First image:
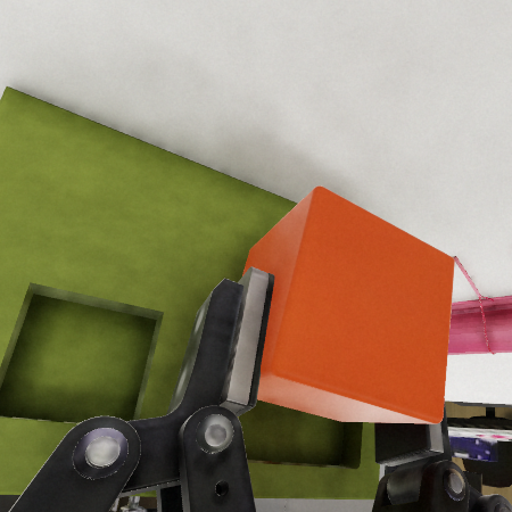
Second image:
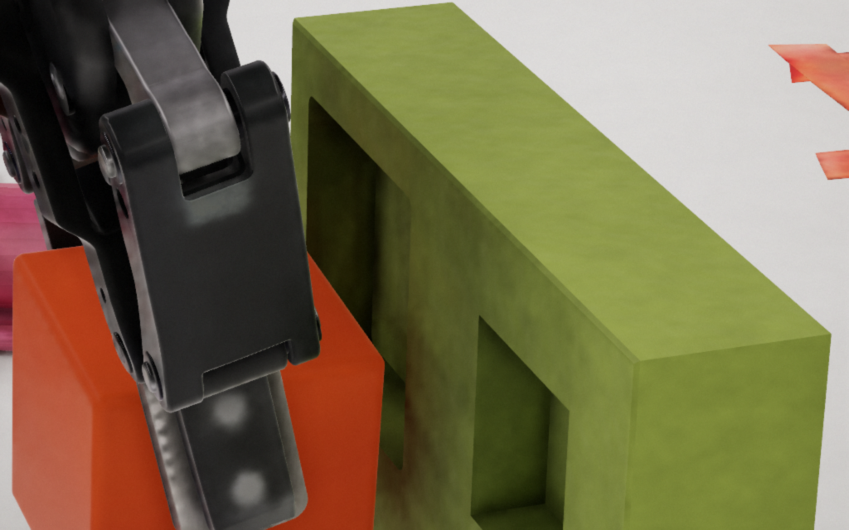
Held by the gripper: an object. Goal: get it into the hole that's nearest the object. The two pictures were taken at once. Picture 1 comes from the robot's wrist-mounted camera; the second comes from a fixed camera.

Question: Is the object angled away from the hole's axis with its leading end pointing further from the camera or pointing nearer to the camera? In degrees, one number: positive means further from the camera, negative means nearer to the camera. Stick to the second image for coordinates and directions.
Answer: 0

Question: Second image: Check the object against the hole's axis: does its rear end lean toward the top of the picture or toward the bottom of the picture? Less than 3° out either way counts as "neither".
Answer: neither

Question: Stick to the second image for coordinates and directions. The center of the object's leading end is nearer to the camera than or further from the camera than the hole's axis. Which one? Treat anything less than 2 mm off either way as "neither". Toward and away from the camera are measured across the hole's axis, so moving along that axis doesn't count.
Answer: nearer

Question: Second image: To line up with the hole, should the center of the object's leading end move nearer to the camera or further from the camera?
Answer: further

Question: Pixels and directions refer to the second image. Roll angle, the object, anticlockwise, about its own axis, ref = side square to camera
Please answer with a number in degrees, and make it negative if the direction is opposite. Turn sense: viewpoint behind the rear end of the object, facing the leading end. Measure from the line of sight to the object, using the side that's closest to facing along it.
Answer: -34

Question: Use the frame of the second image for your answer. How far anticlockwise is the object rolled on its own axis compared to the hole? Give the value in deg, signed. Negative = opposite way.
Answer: -6

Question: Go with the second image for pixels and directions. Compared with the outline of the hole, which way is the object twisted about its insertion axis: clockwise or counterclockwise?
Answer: It's twisted clockwise.
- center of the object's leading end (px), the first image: (296, 335)
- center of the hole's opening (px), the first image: (309, 392)
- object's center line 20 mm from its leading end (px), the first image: (324, 325)
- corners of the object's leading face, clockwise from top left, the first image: (249, 247), (363, 296), (342, 422), (208, 387)
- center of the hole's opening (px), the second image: (354, 280)
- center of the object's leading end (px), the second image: (328, 408)
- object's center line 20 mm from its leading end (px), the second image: (218, 425)
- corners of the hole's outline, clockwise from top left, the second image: (308, 93), (411, 199), (402, 474), (303, 352)
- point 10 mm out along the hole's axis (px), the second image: (300, 287)
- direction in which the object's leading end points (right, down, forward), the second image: [0.93, -0.13, 0.35]
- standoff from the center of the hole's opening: 0.009 m
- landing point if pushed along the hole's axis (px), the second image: (377, 401)
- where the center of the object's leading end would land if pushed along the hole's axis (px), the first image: (285, 339)

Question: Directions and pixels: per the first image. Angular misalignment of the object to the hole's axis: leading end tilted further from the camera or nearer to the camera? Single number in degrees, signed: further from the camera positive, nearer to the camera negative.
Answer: 1

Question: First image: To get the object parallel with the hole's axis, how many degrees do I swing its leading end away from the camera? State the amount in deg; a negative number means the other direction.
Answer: -1
